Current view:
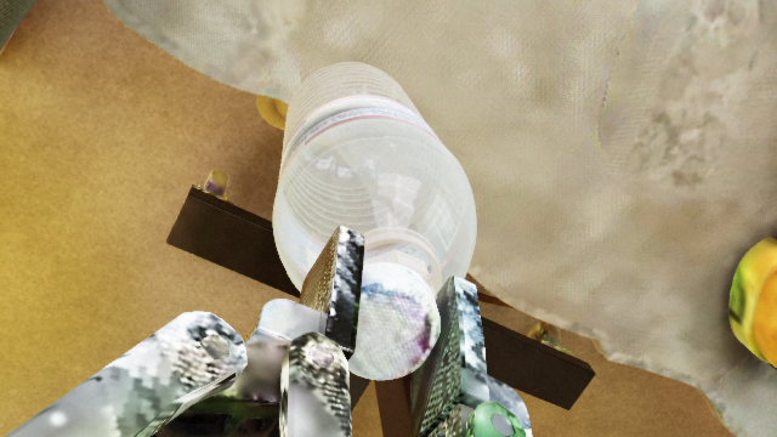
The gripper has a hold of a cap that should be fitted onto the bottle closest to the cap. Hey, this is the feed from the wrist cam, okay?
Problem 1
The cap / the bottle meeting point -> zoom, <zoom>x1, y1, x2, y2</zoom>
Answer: <zoom>300, 190, 520, 410</zoom>
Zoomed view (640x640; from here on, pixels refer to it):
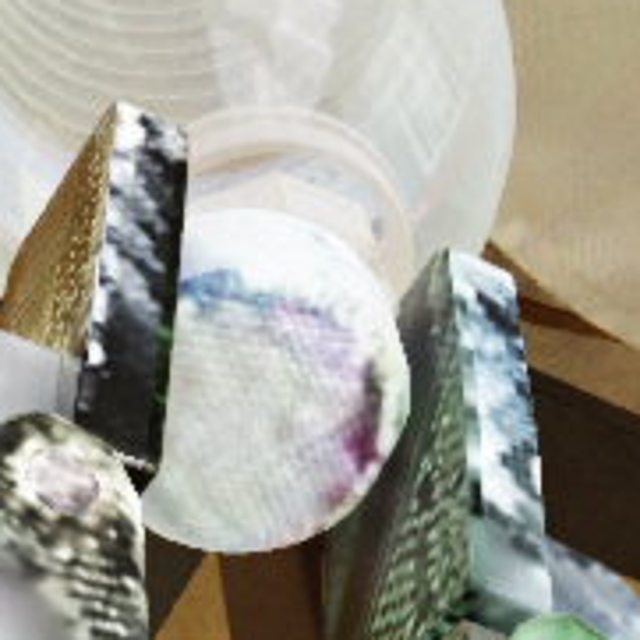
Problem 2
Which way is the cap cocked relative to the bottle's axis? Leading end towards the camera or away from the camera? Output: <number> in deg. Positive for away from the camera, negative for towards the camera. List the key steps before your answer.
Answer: Leading end at (235, 353)
10 mm back along its center line: (248, 413)
If it were straight, that would be at (249, 416)
The difference has a component of 2.8 px towards the camera
At about 10.86 px/mm, that's 2.8 / 10.86 = 0.3 mm
Its rear end leans asin(0.3 / 10) = 2° that way, so its leading end points away from the camera
Answer: 2
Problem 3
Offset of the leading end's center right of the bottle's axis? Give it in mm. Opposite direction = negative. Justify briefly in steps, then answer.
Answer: Leading end at (235, 353), bottle at (280, 323)
Gap along the axis ≈ 2.8 mm
Pushed straight on, it lands at (232, 337)
Its miss has a component of 50.3 px left
Scale that way ≈ 11.75 px/mm
Offset = 50.3 / 11.75 = 4.3 mm
Answer: -4.3
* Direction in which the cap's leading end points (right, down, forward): [-0.11, -0.34, 0.93]
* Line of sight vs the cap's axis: 29 degrees
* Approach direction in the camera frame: [-0.12, -0.37, 0.92]
